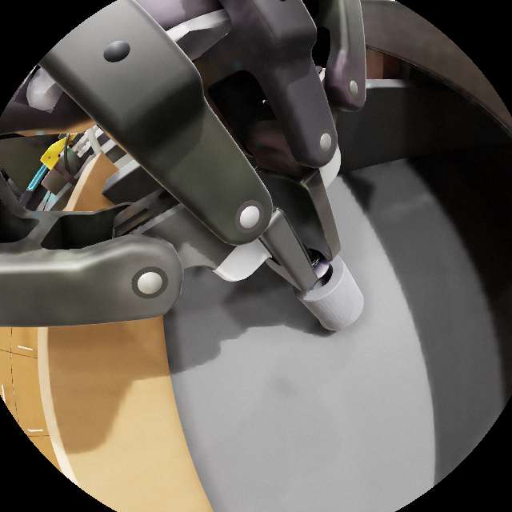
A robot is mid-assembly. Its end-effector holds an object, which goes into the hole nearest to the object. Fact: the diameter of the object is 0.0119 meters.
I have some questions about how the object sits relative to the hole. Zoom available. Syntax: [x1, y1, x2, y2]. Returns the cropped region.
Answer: [280, 210, 380, 310]
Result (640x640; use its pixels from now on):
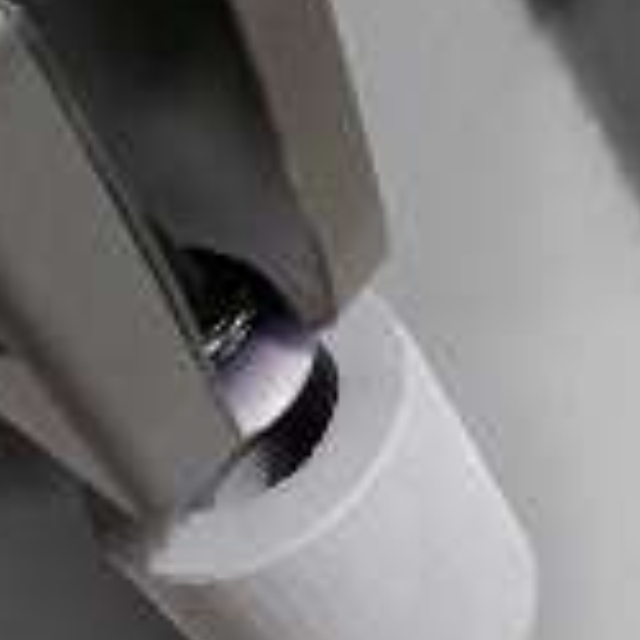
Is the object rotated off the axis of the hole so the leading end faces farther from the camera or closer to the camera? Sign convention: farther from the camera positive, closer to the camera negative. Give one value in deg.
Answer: -4
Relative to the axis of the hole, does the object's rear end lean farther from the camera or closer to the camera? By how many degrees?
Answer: 4° farther
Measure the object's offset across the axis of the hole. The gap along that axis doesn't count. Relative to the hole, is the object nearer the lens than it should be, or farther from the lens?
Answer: Nearer
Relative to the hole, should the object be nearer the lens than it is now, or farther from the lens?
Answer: Farther
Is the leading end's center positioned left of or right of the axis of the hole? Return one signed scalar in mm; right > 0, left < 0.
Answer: 2
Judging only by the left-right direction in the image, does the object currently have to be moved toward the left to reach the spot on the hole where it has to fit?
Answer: Yes
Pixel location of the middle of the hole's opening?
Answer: x=236, y=416
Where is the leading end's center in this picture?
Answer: x=244, y=384
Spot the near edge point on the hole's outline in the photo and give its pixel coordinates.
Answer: x=283, y=480
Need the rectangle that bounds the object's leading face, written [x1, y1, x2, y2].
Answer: [166, 309, 326, 463]
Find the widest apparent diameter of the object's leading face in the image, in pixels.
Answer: 191
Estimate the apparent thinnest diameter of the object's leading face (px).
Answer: 112
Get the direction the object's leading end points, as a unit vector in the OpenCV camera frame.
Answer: [0.69, 0.64, 0.35]
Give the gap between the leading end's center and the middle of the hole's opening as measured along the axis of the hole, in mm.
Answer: 2
